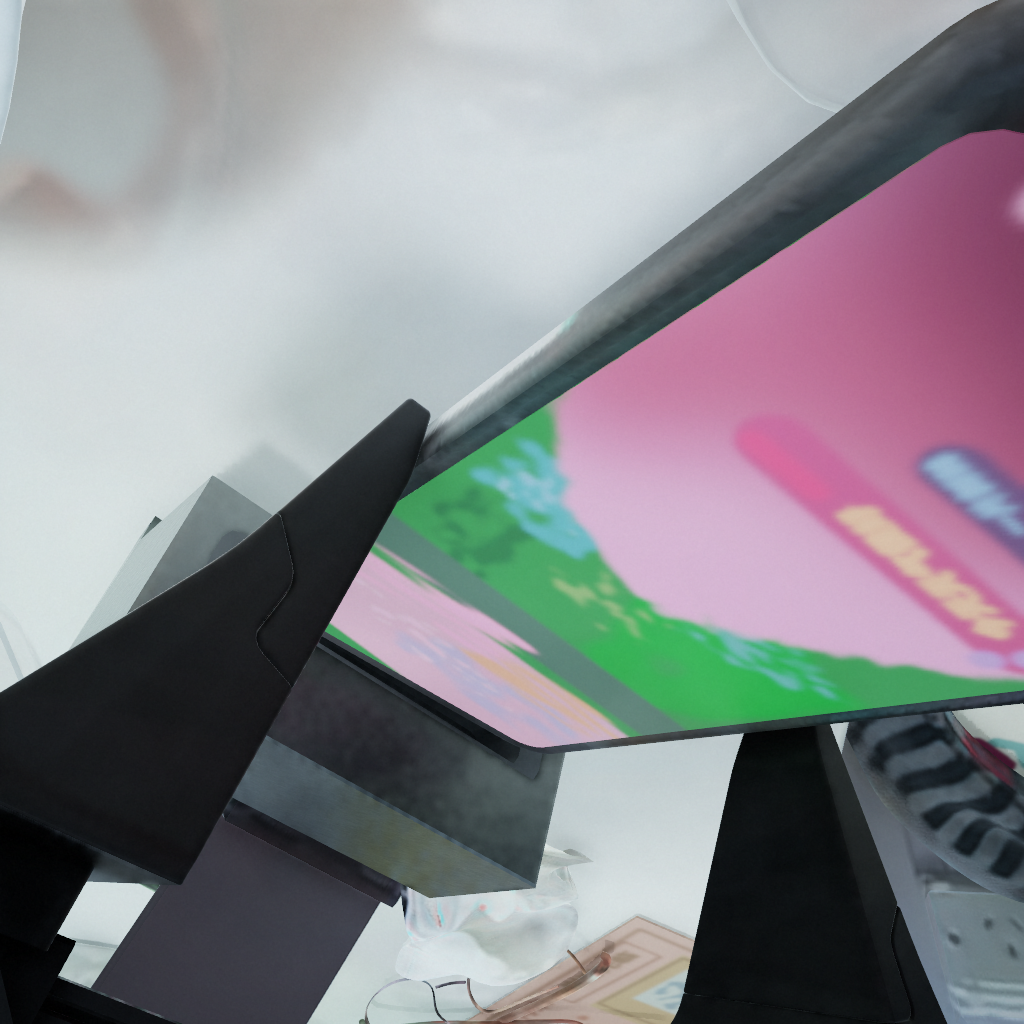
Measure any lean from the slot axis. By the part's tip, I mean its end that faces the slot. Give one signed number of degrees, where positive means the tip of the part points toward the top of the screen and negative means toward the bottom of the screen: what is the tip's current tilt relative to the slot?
2

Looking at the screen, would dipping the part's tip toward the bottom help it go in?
Yes

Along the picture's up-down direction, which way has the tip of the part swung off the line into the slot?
Upward

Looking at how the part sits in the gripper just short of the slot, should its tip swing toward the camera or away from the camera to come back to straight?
Its tip should swing 10° toward the camera.
